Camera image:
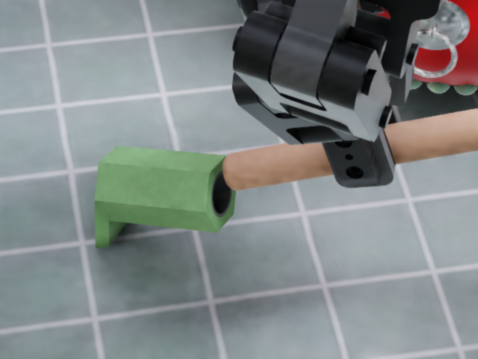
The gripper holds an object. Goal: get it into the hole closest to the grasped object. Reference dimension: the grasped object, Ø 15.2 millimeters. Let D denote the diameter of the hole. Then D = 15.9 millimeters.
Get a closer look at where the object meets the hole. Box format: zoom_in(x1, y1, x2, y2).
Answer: zoom_in(150, 80, 340, 270)
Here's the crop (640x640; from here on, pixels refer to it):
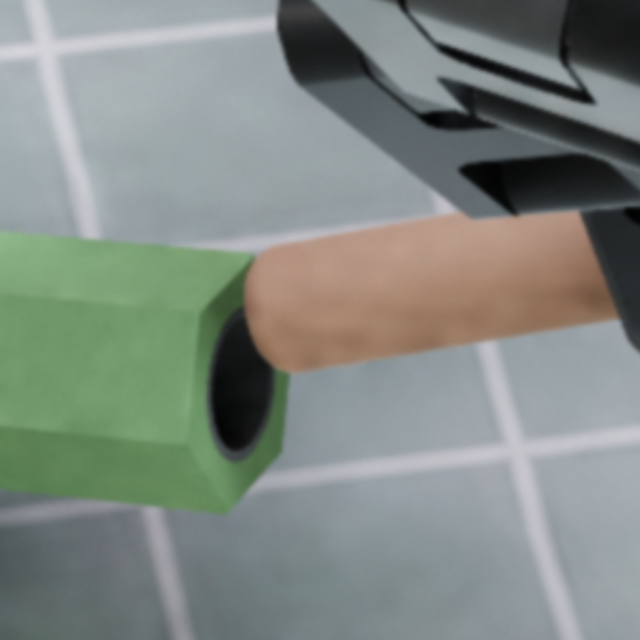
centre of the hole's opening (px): [241, 383]
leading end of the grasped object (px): [264, 313]
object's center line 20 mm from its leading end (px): [419, 286]
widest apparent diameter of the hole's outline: 135 px
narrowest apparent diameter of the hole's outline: 58 px
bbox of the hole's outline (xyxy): [211, 316, 270, 451]
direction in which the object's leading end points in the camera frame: [-0.89, 0.15, 0.43]
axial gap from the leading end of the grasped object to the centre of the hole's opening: 4.6 mm
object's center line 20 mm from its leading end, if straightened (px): [421, 327]
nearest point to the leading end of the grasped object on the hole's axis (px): [277, 387]
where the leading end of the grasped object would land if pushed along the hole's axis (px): [228, 309]
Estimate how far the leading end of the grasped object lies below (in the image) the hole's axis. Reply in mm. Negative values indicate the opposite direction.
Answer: -8.5
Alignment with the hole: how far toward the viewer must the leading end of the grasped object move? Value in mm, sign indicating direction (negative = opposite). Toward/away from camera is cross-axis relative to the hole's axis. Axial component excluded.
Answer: -5.5
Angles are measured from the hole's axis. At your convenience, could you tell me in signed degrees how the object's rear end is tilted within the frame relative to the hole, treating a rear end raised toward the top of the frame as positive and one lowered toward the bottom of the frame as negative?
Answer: +14°
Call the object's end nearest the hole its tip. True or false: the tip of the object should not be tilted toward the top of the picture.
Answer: False
